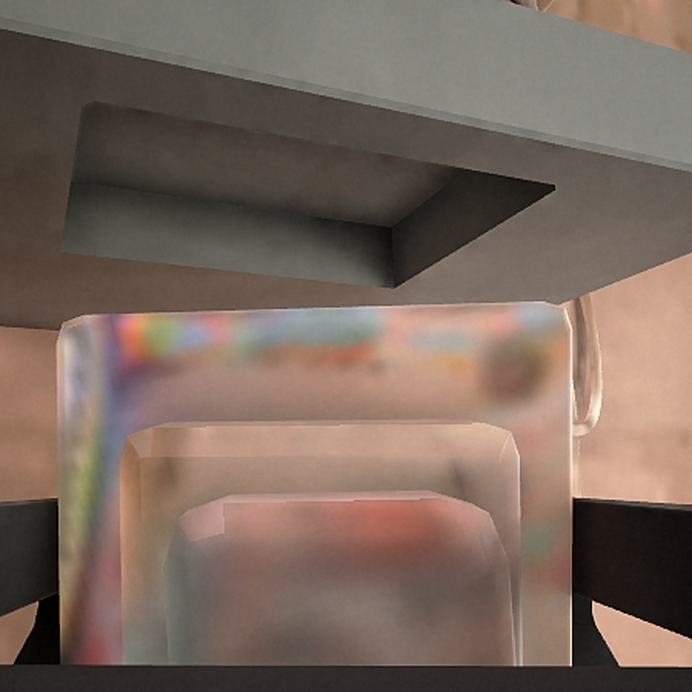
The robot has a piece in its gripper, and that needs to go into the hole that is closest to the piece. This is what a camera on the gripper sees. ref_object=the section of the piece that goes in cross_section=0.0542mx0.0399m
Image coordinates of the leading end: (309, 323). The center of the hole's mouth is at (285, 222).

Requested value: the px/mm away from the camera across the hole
3.0

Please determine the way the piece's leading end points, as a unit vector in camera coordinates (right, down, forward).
[-0.03, -1.00, -0.01]

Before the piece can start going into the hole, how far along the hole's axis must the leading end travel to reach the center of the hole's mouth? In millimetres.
14 mm

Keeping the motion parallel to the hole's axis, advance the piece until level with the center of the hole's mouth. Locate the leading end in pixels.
(307, 221)

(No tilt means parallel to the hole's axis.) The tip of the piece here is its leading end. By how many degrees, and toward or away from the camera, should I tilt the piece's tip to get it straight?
10 degrees, away from the camera.

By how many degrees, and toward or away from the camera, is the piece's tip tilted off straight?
10 degrees, toward the camera.

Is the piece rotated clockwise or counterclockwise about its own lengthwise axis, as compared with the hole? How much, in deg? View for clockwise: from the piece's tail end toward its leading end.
counterclockwise, 22°

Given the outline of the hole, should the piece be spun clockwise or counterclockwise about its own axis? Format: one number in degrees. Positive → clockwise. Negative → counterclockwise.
22
